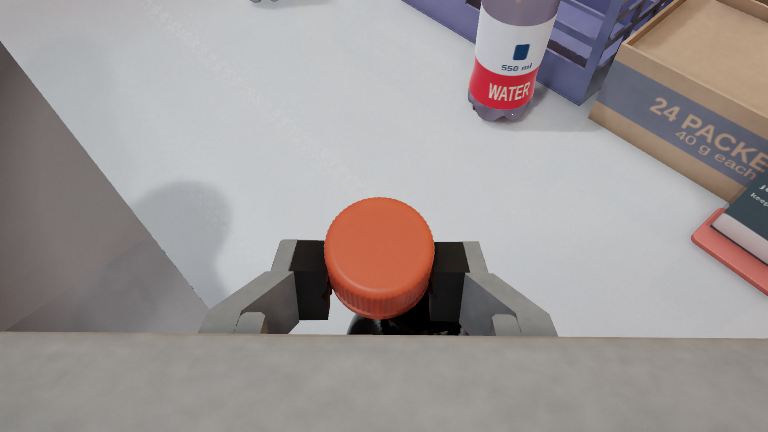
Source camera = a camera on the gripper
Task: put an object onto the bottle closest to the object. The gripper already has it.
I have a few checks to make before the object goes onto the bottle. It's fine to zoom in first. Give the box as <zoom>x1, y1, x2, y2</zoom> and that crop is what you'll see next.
<zoom>220, 160, 460, 400</zoom>
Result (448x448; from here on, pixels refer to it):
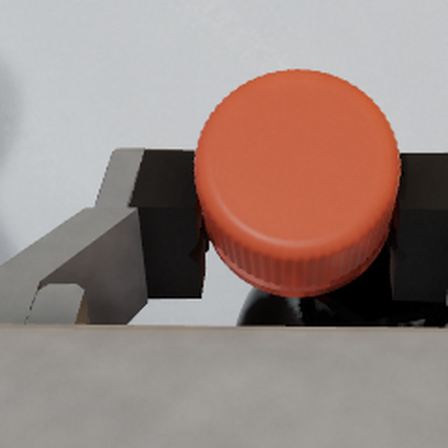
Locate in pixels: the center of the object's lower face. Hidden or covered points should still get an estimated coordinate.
(298, 203)
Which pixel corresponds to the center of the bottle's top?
(379, 257)
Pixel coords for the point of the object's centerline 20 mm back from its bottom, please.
(297, 160)
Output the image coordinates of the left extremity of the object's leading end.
(204, 202)
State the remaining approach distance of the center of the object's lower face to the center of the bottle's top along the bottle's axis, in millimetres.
8 mm
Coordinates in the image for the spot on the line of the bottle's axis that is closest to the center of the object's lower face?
(381, 237)
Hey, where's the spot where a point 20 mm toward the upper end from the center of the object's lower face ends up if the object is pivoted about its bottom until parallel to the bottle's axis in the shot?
(293, 140)
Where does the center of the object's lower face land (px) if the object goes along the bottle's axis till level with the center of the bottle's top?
(299, 224)
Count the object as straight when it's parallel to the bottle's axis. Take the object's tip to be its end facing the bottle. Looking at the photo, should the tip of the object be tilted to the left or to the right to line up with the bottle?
To the right.
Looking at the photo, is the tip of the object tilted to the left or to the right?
To the left.
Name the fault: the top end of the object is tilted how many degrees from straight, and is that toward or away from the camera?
9 degrees toward the camera
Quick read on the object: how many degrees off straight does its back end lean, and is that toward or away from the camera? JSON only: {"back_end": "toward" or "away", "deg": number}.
{"back_end": "toward", "deg": 9}
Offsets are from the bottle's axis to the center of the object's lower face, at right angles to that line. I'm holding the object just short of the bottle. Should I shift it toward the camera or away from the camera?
I should shift it toward the camera.
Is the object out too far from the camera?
Yes
